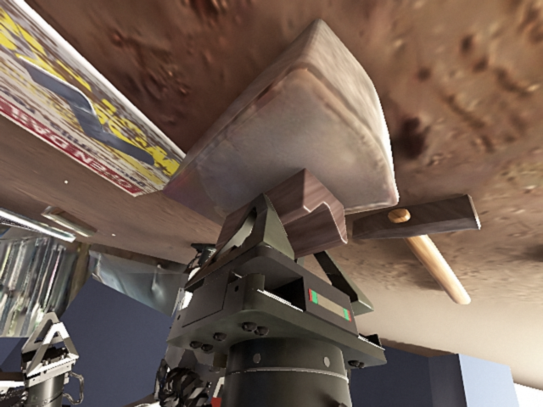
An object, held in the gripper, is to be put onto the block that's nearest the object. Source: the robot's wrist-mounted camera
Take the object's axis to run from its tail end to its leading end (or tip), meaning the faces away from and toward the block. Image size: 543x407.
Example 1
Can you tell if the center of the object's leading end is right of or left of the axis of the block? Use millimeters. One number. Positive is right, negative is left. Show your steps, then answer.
Leading end at (279, 210), block at (254, 198)
Gap along the axis ≈ 11.5 mm
Pushed straight on, it lands at (282, 200)
Its miss has a component of 26.9 px right
Scale that way ≈ 1.02 px/mm
Offset = 26.9 / 1.02 = 26.4 mm
Answer: 26.4

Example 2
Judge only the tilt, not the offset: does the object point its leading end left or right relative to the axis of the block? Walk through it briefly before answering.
Leading end at (279, 210)
10 mm back along its center line: (278, 219)
If it were straight, that would be at (276, 219)
The difference has a component of 1.0 px right
At about 1.11 px/mm, that's 1.0 / 1.11 = 0.9 mm
Its tail end leans asin(0.9 / 10) = 5° that way, so its leading end points left
Answer: left

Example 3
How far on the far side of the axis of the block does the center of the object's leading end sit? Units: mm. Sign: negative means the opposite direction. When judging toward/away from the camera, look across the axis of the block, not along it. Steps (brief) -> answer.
Leading end at (279, 210), block at (254, 198)
Gap along the axis ≈ 11.5 mm
Pushed straight on, it lands at (282, 200)
Its miss has a component of 6.9 px toward the camera
Scale that way ≈ 0.52 px/mm
Offset = 6.9 / 0.52 = 13.3 mm
Answer: -13.3

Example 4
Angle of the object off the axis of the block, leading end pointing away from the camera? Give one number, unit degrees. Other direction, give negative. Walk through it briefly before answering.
Leading end at (279, 210)
10 mm back along its center line: (278, 219)
If it were straight, that would be at (276, 219)
The difference has a component of 0.9 px toward the camera
At about 0.5 px/mm, that's 0.9 / 0.5 = 1.8 mm
Its tail end leans asin(1.8 / 10) = 10° that way, so its leading end points away from the camera
Answer: 10

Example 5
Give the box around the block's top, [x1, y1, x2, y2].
[167, 77, 394, 236]

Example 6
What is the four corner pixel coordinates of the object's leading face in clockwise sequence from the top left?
(226, 215), (305, 166), (343, 204), (262, 238)

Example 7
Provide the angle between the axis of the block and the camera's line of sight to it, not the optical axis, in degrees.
60°

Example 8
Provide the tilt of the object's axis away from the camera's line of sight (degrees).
51°

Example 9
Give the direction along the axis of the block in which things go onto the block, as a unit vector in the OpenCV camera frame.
[0.27, -0.82, 0.50]

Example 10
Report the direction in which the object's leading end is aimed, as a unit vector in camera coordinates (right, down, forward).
[0.15, -0.74, 0.65]
